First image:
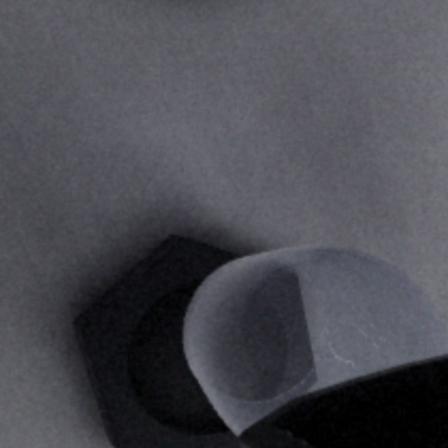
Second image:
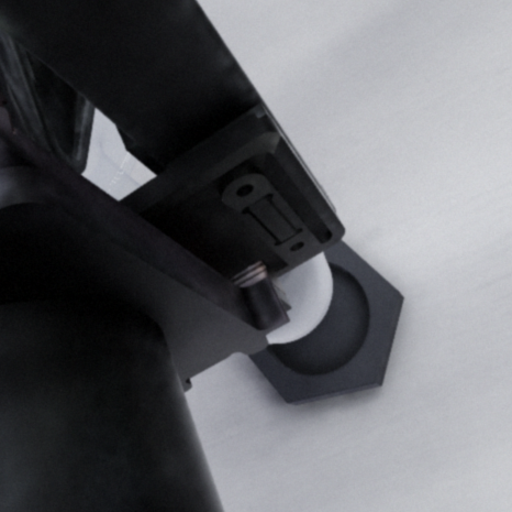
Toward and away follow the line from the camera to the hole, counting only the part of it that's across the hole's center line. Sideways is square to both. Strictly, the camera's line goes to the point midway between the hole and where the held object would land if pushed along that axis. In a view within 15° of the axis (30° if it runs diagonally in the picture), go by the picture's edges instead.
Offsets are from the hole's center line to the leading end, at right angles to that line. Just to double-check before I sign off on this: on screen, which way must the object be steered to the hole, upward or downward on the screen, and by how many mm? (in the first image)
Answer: Downward, 18.0 mm
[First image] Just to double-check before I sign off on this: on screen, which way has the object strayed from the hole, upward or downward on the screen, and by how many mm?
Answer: Upward, 18.0 mm
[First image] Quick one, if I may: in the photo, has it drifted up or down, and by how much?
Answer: Up, 18.0 mm
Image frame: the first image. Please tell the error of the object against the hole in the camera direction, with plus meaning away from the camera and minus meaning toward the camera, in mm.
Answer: +5.2 mm
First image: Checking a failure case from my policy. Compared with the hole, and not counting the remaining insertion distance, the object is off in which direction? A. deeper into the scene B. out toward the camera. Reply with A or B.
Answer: A
